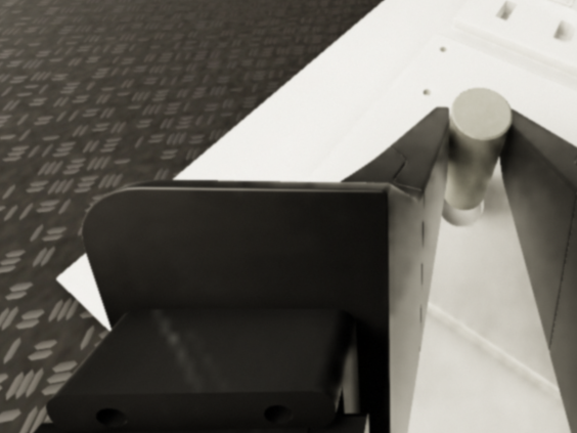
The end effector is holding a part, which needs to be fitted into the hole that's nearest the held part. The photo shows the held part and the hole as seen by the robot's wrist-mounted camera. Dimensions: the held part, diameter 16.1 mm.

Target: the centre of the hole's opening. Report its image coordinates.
(461, 201)
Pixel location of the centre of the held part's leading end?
(463, 187)
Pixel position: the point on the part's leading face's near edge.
(458, 210)
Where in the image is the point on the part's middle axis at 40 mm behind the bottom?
(477, 130)
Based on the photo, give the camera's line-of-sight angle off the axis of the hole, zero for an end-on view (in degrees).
21 deg
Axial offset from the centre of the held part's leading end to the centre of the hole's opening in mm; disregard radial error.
7.5 mm
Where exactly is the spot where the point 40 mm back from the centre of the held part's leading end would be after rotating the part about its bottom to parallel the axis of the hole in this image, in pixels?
(476, 128)
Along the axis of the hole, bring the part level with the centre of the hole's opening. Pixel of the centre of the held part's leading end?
(461, 195)
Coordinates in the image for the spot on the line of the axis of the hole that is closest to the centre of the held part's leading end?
(462, 193)
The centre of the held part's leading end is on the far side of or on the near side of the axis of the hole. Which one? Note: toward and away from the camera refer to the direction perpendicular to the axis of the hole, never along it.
far side
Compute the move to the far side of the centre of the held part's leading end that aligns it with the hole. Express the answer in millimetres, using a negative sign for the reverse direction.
-2.1
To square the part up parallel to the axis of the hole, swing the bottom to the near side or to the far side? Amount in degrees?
near side, 1 deg
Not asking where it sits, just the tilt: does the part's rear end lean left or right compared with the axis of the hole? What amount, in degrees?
right, 1 deg
